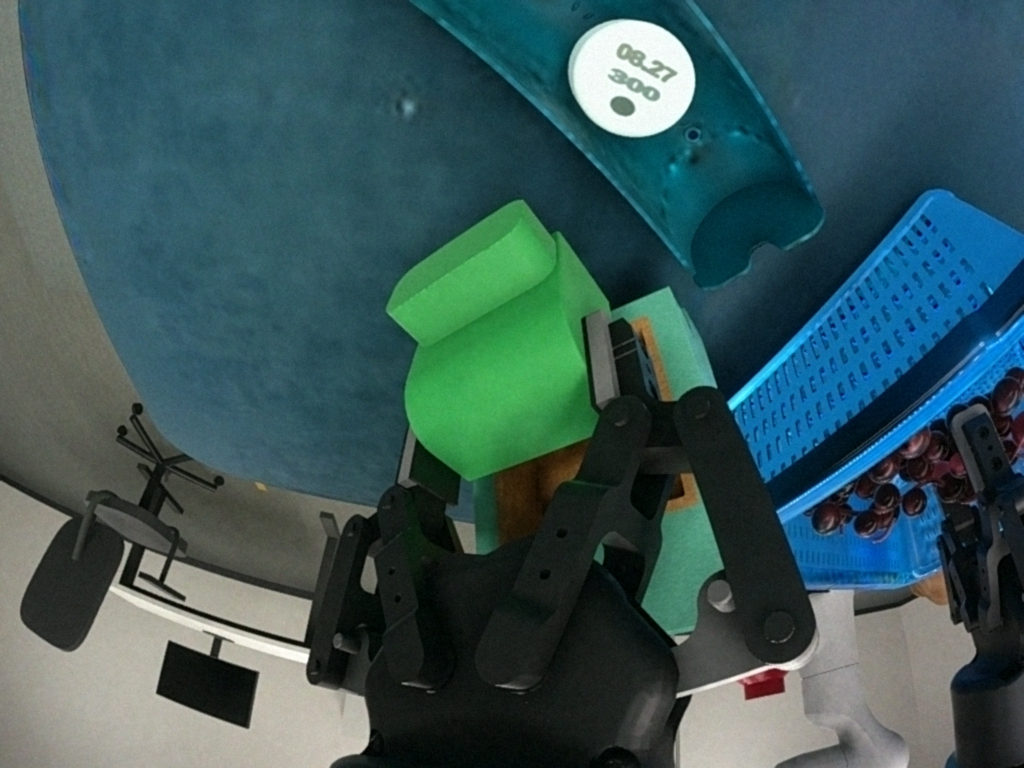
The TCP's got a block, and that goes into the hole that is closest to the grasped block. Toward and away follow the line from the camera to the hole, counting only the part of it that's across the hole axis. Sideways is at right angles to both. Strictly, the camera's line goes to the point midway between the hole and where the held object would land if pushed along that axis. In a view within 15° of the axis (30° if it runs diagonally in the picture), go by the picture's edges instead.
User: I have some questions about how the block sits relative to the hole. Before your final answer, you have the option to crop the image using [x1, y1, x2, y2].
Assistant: [370, 110, 850, 590]
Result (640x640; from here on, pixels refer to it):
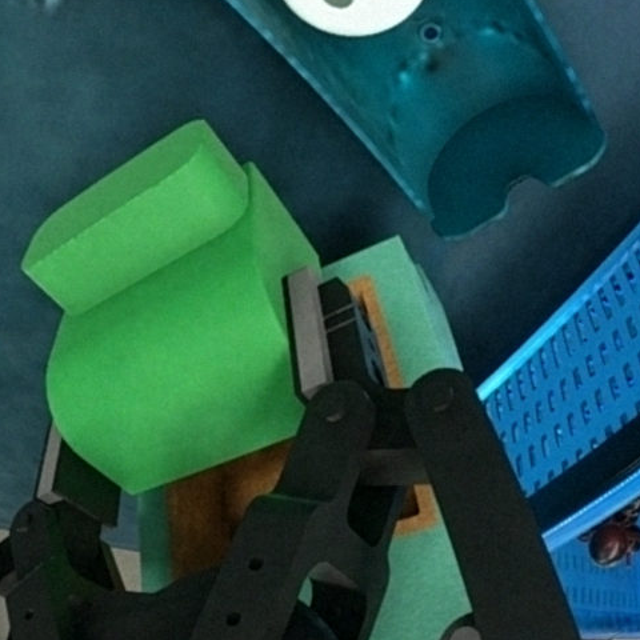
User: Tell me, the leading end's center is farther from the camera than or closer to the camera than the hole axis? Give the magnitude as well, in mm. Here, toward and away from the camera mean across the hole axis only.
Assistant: farther, 16.7 mm
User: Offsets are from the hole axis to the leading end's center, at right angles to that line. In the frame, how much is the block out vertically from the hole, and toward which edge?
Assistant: 5.8 mm, toward the top edge
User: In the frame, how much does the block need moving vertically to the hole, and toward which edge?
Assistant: 5.8 mm, toward the bottom edge
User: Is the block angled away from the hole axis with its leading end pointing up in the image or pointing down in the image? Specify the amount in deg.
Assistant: down, 7 degrees
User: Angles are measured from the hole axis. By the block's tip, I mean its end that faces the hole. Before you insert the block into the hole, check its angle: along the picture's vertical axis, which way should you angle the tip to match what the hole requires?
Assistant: Up
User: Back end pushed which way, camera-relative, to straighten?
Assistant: Toward the camera.
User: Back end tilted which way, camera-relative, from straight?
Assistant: Away from the camera.
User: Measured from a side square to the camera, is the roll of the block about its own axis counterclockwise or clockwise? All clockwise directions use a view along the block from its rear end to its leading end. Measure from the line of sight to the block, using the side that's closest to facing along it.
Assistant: clockwise
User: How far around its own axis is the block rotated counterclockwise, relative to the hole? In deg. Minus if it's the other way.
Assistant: +1
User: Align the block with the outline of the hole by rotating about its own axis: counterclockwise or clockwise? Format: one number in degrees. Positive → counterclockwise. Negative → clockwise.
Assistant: -1
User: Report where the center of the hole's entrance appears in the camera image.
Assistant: [275, 431]
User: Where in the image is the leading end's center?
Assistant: [229, 369]
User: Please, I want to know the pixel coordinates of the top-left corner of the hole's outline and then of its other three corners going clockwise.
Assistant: [167, 368], [361, 288], [420, 514], [183, 575]
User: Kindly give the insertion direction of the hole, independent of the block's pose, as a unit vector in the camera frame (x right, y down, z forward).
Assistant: [0.54, 0.41, 0.74]
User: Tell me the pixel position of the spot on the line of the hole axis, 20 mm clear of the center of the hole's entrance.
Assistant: [241, 405]
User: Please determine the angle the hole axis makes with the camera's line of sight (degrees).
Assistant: 33 degrees
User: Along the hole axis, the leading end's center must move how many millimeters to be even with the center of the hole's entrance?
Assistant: 12.2 mm
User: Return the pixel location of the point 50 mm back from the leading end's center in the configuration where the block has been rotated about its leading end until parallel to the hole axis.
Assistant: [117, 278]
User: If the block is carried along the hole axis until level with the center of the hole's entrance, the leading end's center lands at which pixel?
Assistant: [250, 385]
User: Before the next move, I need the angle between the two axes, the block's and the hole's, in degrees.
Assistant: 16 degrees
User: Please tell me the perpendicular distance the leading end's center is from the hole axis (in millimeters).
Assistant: 17.7 mm
